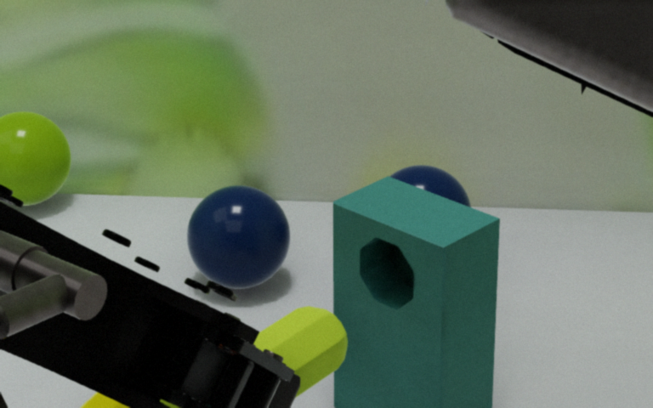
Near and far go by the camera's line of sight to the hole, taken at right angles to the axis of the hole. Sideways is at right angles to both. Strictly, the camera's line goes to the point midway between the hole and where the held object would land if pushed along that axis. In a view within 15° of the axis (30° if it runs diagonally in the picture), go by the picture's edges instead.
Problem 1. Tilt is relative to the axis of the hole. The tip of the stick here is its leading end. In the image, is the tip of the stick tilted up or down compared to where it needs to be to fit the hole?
up

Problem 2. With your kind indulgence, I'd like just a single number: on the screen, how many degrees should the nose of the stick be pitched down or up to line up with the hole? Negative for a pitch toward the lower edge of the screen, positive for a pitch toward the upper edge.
-4.1°

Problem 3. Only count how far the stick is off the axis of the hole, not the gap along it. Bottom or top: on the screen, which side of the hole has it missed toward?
bottom

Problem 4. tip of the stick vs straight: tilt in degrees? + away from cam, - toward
+1.8°

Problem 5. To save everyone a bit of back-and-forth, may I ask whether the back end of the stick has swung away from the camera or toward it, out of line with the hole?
Toward

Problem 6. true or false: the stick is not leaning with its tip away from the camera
false
